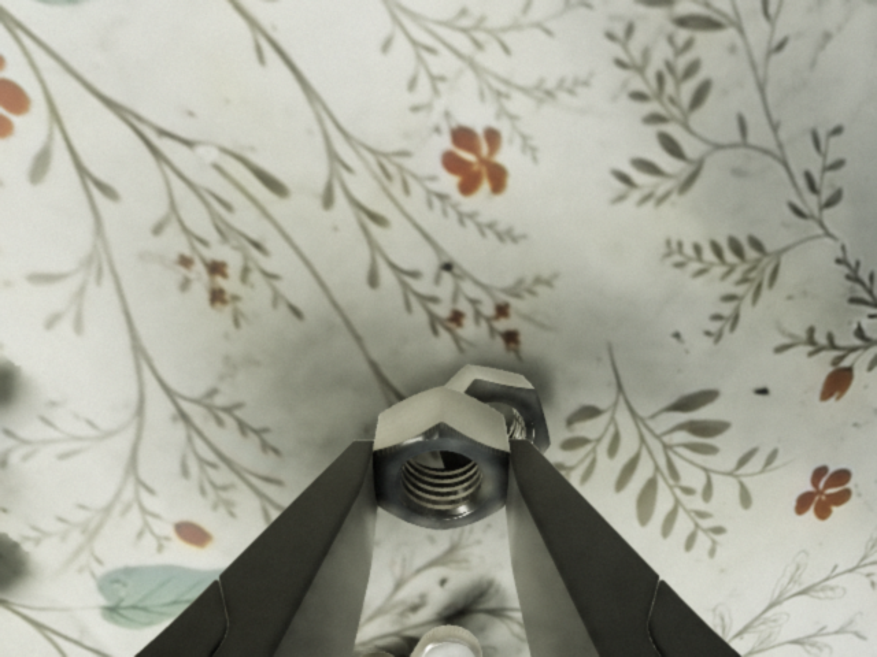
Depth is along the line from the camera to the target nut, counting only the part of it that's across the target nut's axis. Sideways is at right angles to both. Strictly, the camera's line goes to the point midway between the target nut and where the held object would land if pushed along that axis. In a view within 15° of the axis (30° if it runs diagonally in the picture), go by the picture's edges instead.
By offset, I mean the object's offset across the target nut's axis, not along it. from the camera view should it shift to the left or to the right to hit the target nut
to the right
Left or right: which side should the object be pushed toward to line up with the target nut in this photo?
right
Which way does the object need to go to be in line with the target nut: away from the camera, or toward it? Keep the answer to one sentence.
It needs to go away from the camera.
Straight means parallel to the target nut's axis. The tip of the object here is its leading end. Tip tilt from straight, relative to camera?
13° toward the camera.
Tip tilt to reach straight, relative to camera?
13° away from the camera.
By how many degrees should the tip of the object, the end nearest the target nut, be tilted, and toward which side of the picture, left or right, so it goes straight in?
13° to the left
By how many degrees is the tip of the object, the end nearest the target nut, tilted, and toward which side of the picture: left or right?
13° to the right
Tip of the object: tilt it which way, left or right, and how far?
13° to the left
